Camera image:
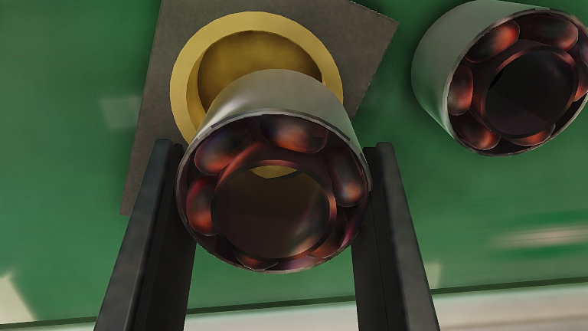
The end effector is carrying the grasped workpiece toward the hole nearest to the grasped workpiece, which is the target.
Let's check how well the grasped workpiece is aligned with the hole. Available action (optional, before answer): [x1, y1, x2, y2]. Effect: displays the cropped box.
[100, 0, 420, 320]
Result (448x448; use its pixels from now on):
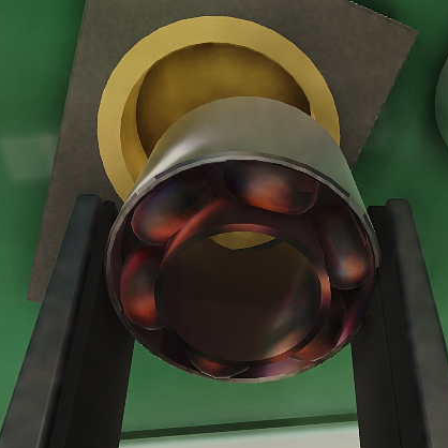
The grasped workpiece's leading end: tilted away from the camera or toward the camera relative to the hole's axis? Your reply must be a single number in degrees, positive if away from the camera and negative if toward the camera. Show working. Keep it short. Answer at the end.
If it were straight, the grasped workpiece would be seen about 25° from end-on
It's seen about 25° from end-on
Its tail end leans 25 - 25 = 0°
So: 0
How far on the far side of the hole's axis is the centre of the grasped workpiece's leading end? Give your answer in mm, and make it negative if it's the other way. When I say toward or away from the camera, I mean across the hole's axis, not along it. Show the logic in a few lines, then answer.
Leading end at (248, 199), hole at (219, 145)
Gap along the axis ≈ 14.4 mm
Pushed straight in, it lands at (249, 174)
Its miss has a component of 25.0 px away from the camera
Scale that way ≈ 3.94 px/mm
Offset = 25.0 / 3.94 = 6.3 mm
So: +6.3
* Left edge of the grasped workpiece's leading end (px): (143, 187)
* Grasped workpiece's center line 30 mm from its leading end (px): (244, 276)
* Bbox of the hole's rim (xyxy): [120, 42, 317, 232]
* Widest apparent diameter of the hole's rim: 199 px
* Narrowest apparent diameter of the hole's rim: 188 px
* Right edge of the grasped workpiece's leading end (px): (349, 211)
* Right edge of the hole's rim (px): (316, 158)
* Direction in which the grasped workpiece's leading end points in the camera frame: [-0.02, -0.48, 0.88]
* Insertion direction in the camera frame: [-0.02, -0.47, 0.88]
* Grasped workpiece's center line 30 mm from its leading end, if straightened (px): (245, 274)
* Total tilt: 1°
